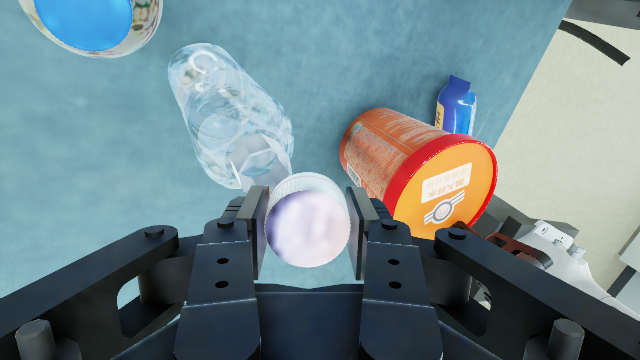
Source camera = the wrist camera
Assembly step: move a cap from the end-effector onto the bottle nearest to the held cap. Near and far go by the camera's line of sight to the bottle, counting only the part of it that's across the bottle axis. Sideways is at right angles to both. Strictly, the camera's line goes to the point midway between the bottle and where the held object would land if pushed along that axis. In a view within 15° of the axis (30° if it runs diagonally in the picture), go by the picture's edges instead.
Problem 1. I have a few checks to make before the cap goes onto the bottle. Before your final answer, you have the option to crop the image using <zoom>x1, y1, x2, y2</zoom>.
<zoom>180, 110, 360, 290</zoom>
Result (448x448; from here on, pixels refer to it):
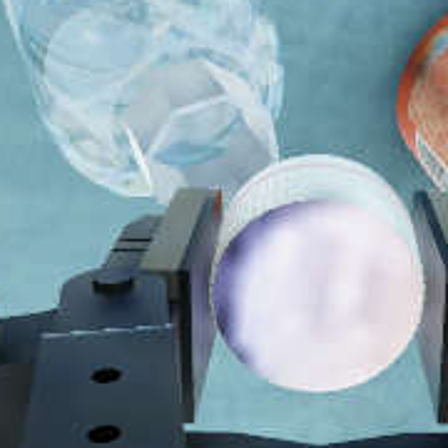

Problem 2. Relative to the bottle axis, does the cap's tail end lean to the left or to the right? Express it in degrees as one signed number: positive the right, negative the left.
-13

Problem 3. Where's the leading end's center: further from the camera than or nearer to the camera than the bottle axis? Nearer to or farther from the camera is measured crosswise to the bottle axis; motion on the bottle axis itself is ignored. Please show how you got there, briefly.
Leading end at (317, 248), bottle at (214, 158)
Gap along the axis ≈ 33.2 mm
Pushed straight on, it lands at (249, 154)
Its miss has a component of 16.5 px further from the camera
Scale that way ≈ 4.32 px/mm
Offset = 16.5 / 4.32 = 3.8 mm
Answer: Further

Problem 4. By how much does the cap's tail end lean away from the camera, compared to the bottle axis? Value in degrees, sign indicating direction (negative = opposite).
-24

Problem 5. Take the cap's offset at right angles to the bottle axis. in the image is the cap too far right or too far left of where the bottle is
too far right

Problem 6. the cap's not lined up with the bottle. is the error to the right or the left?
to the right
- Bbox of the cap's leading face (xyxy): [220, 154, 414, 335]
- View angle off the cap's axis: 22°
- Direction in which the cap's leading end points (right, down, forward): [-0.03, -0.30, 0.95]
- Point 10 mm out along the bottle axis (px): (231, 184)
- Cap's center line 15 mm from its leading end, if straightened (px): (356, 301)
